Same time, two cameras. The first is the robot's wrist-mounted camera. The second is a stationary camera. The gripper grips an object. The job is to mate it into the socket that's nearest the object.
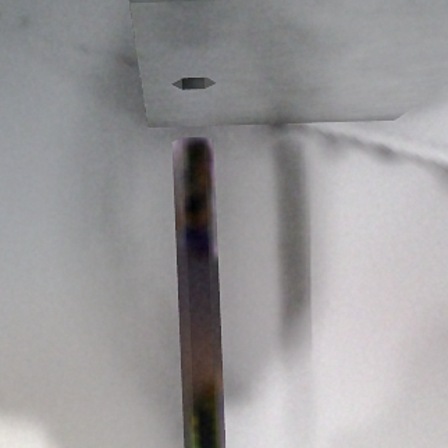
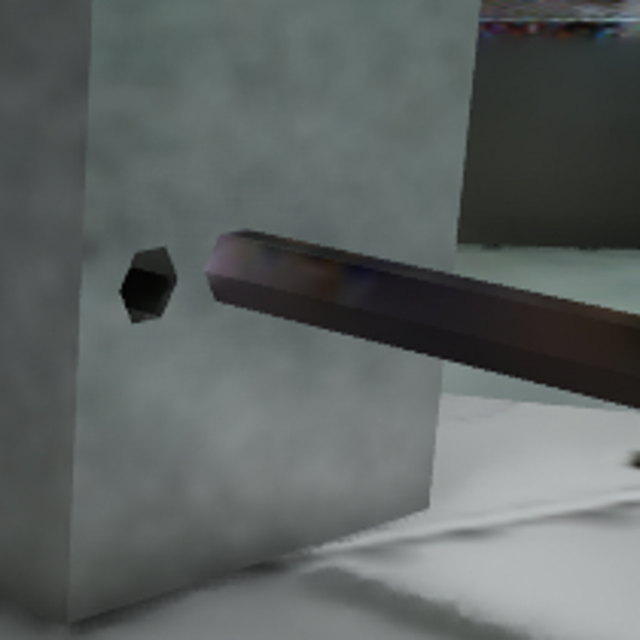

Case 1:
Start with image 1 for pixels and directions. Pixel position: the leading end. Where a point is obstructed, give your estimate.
[192, 140]
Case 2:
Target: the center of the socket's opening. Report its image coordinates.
[194, 83]
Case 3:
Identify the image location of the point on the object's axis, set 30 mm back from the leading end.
[201, 371]
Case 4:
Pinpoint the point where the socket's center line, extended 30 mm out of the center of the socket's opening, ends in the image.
[201, 305]
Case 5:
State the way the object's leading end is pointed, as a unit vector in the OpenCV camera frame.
[-0.04, -1.00, 0.00]
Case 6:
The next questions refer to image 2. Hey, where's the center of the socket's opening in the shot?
[148, 285]
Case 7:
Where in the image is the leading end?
[230, 265]
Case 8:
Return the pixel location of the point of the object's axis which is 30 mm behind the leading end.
[603, 353]
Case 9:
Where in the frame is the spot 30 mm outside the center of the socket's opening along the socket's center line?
[485, 374]
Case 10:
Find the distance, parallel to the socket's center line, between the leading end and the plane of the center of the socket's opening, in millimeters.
8.3 mm
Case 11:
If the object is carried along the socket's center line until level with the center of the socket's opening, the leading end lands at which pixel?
[145, 244]
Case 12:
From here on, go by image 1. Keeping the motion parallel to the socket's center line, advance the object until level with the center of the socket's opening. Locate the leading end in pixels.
[190, 76]
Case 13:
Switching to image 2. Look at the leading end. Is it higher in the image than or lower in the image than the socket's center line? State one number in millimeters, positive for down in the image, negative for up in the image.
-2.9
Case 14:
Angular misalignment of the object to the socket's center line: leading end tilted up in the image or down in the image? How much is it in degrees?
0 deg
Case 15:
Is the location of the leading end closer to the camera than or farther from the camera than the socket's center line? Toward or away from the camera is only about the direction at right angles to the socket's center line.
Closer
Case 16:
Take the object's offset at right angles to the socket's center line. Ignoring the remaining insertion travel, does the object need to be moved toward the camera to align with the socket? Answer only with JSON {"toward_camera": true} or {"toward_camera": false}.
{"toward_camera": false}
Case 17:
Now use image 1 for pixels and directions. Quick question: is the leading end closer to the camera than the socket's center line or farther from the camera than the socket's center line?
Closer
